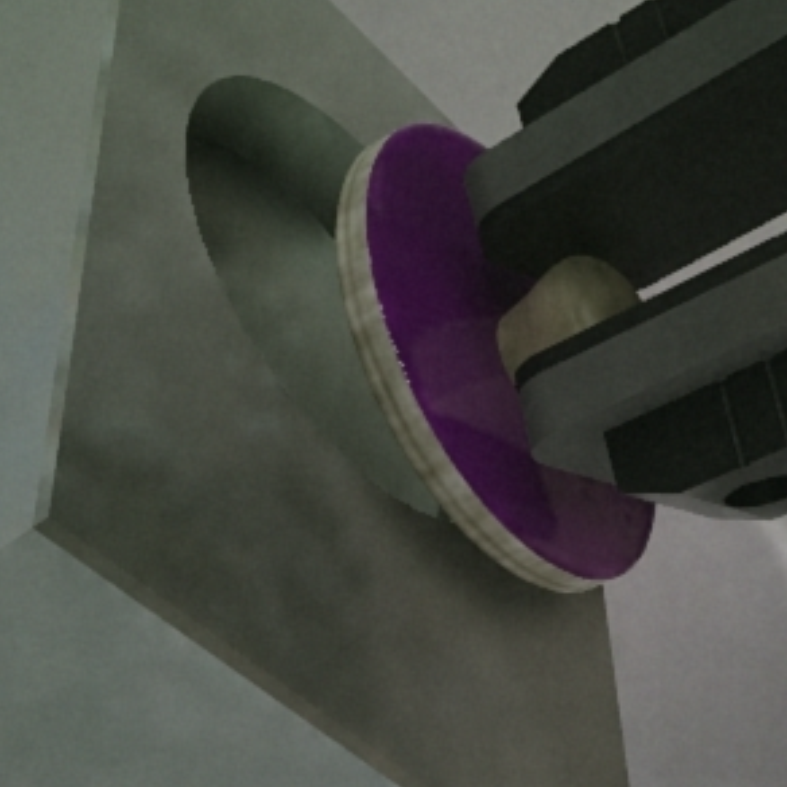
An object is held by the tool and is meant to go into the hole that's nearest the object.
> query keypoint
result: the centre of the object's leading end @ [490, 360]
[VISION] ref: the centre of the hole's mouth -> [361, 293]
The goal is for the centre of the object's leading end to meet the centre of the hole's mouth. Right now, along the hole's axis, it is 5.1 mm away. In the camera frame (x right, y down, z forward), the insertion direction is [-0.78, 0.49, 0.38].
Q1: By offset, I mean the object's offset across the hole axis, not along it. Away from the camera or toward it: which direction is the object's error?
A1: Away from the camera.

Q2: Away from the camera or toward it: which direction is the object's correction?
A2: Toward the camera.

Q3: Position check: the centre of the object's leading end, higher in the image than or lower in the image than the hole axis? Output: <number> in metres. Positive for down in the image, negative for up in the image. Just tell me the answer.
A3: 0.0107

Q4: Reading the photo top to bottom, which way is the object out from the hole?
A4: Toward the bottom

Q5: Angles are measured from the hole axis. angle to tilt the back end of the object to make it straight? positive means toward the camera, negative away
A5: -4°

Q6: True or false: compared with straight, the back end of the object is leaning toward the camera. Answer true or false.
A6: true

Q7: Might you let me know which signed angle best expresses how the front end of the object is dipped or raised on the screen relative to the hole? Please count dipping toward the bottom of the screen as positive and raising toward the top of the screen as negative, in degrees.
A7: -5°

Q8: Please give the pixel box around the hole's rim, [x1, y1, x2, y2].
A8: [185, 77, 516, 522]

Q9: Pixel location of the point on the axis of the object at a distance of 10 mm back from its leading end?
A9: [586, 314]

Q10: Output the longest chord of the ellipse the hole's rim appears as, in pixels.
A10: 512

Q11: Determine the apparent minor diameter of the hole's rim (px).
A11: 212

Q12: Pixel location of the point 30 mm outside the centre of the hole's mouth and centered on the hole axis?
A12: [649, 107]

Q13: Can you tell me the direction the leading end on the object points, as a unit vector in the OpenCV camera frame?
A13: [-0.80, 0.40, 0.45]

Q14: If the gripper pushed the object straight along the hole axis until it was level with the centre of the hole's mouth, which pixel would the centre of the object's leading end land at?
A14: [444, 389]

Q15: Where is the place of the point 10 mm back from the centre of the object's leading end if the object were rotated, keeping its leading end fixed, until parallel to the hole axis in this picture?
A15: [583, 303]
